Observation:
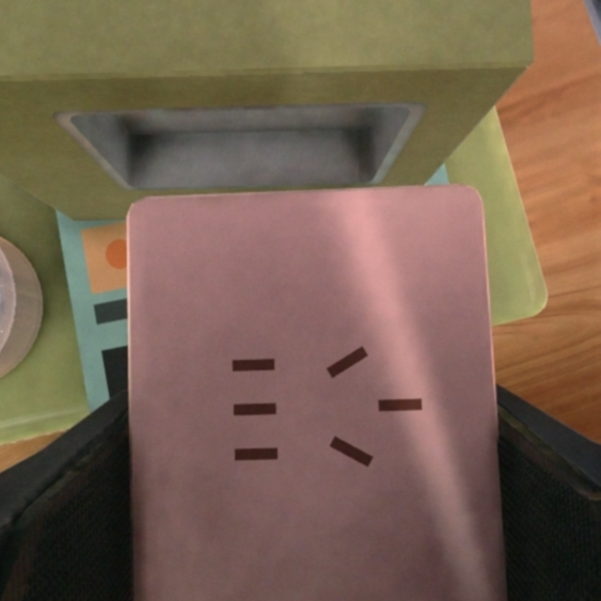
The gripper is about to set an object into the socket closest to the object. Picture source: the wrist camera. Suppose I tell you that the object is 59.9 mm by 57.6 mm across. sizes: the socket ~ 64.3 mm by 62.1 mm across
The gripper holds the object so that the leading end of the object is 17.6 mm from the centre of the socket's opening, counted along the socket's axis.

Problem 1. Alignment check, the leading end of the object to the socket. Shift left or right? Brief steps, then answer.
Leading end at (300, 219), socket at (245, 154)
Gap along the axis ≈ 17.6 mm
Pushed straight in, it lands at (298, 134)
Its miss has a component of 53.1 px right
Scale that way ≈ 4.64 px/mm
Offset = 53.1 / 4.64 = 11.4 mm
=> left
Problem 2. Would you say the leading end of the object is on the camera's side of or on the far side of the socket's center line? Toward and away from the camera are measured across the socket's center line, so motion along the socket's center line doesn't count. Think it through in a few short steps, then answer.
Leading end at (300, 219), socket at (245, 154)
Gap along the axis ≈ 17.6 mm
Pushed straight in, it lands at (298, 134)
Its miss has a component of 19.3 px towards the camera
Scale that way ≈ 1.28 px/mm
Offset = 19.3 / 1.28 = 15.1 mm
=> camera's side
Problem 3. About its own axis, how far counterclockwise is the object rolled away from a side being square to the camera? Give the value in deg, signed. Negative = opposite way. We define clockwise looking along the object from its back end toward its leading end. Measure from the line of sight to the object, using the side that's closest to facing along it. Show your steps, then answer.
Across its leading end, its midline runs from (157, 224) to (446, 213)
Square to the camera, that would run from (157, 225) to (446, 212)
So it's rolled about 1° clockwise
=> -1
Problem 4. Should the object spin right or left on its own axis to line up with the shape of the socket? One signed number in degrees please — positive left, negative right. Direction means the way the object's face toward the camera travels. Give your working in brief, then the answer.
Across its leading end, its midline runs from (157, 224) to (446, 213)
Matched to the socket, that would run from (156, 224) to (445, 213)
So it's rolled about 1° left
=> -1
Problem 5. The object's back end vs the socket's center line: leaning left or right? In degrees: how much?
1° right
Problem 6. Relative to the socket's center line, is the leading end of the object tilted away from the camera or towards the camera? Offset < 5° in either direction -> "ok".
ok
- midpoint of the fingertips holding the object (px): (307, 384)
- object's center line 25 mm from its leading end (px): (305, 342)
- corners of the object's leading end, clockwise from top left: (126, 194), (482, 179), (421, 236), (178, 246)
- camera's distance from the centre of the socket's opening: 16.9 cm
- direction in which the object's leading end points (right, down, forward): [-0.03, -0.99, 0.11]
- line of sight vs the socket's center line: 75°
